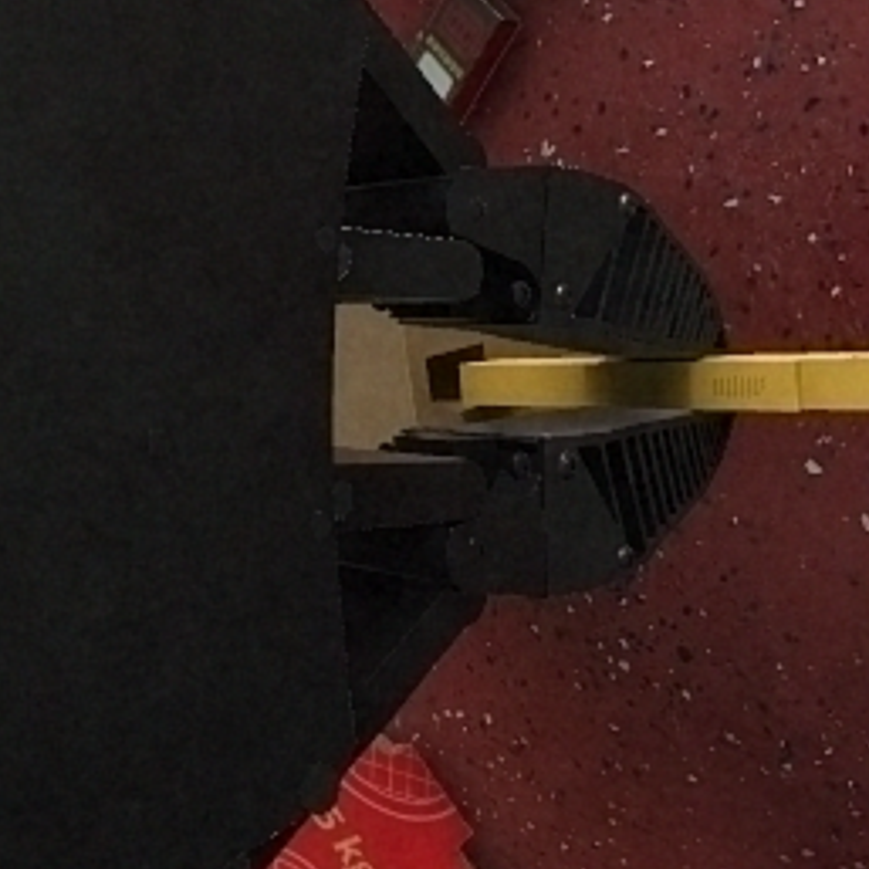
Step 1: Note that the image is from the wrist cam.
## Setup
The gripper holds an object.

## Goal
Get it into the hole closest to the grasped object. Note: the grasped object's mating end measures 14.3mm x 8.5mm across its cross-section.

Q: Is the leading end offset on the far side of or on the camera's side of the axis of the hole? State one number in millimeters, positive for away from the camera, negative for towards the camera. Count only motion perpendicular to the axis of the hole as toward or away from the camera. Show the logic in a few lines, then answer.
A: Leading end at [482, 381], hole at [459, 380]
Gap along the axis ≈ 1.4 mm
Pushed straight in, it lands at [478, 381]
Its miss has a component of 19.1 px away from the camera
Scale that way ≈ 3.03 px/mm
Offset = 19.1 / 3.03 = 6.3 mm
Answer: 6.3

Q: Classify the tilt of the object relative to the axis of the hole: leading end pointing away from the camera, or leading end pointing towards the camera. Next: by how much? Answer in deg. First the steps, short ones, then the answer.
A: Leading end at [482, 381]
50 mm back along its center line: [651, 381]
If it were straight, that would be at [665, 376]
The difference has a component of 13.6 px towards the camera
At about 2.76 px/mm, that's 13.6 / 2.76 = 4.9 mm
Its tail end leans asin(4.9 / 50) = 6° that way, so its leading end points away from the camera
Answer: away, 6°

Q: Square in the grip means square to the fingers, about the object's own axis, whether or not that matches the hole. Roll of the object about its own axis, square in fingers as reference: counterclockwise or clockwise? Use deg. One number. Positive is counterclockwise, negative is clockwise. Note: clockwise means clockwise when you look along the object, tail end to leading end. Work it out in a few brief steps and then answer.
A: Across its leading end, its midline runs from [481, 362] to [484, 400]
Square in the fingers, that would run from [482, 362] to [482, 400]
So it's rolled about 7° counterclockwise
Answer: 7

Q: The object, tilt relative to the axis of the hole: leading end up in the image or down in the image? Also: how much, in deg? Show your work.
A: Leading end at [482, 381]
50 mm back along its center line: [651, 381]
If it were straight, that would be at [665, 376]
The difference has a component of 4.5 px down in the image
At about 5.2 px/mm, that's 4.5 / 5.2 = 0.9 mm
Its tail end leans asin(0.9 / 50) = 1° that way, so its leading end points up in the image
Answer: up, 1°

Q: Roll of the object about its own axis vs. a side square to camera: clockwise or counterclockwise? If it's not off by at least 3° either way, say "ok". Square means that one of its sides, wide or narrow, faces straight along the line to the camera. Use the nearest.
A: counterclockwise

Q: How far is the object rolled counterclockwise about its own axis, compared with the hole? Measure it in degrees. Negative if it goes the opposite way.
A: -5

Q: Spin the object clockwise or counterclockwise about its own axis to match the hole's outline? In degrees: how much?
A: counterclockwise, 5°

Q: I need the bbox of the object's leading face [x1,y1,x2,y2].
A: [457, 359, 506, 404]

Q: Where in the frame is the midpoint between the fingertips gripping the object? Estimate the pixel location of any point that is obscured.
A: [672, 381]

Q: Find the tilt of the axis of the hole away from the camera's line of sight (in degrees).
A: 45°

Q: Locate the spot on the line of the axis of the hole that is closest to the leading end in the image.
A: [463, 380]
